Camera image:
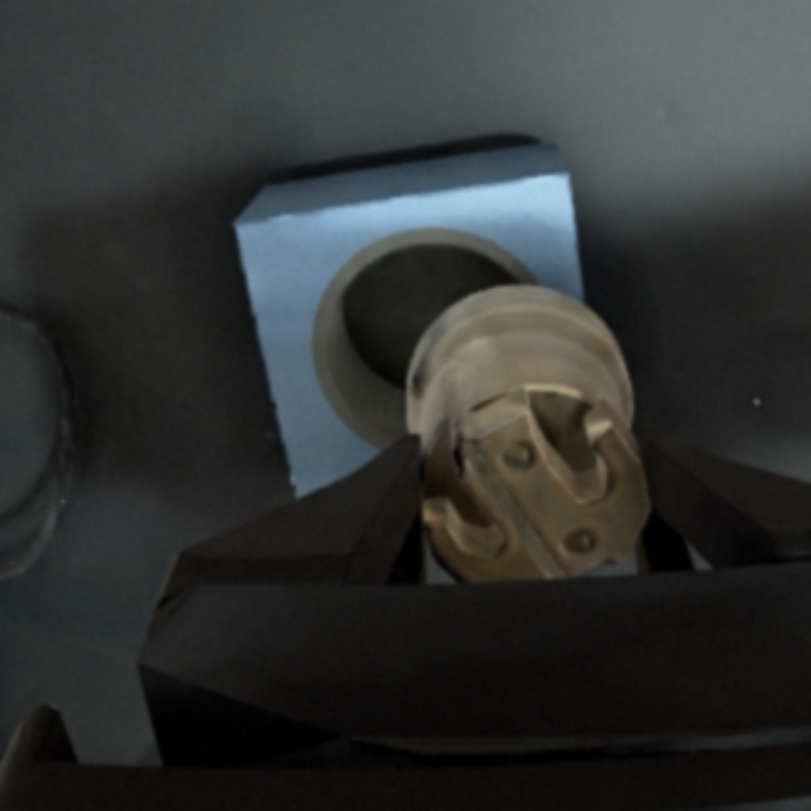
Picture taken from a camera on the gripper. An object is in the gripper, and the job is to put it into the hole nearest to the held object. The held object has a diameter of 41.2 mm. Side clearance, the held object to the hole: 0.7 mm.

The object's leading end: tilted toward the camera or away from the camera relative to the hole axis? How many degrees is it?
Toward, 2.6°

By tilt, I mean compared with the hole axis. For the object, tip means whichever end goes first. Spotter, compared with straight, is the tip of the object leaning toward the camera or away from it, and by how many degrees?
Toward the camera, 2.6°

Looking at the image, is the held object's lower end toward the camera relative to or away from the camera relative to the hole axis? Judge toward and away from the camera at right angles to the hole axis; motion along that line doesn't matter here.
Away
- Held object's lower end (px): [517, 387]
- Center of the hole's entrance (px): [435, 350]
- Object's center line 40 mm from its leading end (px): [531, 500]
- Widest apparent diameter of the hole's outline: 217 px
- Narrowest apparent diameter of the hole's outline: 205 px
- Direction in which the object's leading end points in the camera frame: [0.00, -0.40, 0.91]
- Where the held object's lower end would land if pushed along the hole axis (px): [515, 367]
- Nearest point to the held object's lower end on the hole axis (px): [433, 369]
